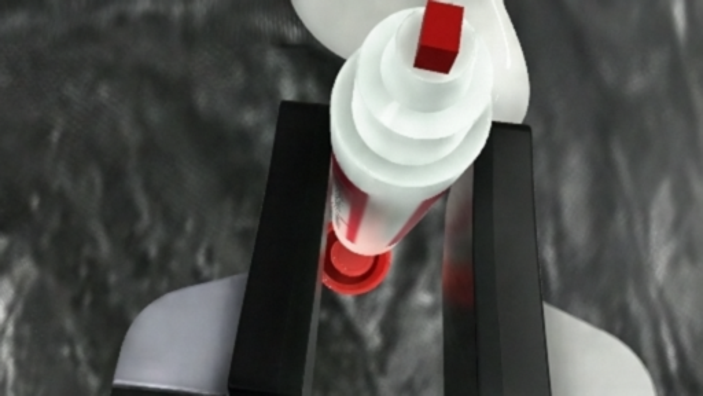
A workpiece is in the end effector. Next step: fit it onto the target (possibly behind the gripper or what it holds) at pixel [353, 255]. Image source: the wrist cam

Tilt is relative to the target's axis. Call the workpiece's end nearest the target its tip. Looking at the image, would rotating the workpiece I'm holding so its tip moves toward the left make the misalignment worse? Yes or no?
No
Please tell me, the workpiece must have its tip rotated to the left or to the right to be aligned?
To the left.
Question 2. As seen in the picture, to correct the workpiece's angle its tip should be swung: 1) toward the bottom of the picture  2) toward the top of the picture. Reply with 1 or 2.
2
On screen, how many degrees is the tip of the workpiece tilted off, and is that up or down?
5°, down
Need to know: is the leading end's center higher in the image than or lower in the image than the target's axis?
Higher
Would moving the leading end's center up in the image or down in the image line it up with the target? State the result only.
Down
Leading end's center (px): [369, 218]
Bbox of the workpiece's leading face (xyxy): [332, 182, 406, 255]
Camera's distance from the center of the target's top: 16.8 cm
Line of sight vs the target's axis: 4 deg
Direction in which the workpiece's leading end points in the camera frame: [-0.02, 0.15, 0.99]
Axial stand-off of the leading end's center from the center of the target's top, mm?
Can't tell exactly when looking along the axis: about 0 to 8 mm. A look from the side would settle it.
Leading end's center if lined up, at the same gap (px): [353, 255]
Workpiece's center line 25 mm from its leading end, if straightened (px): [381, 212]
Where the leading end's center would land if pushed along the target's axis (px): [368, 218]
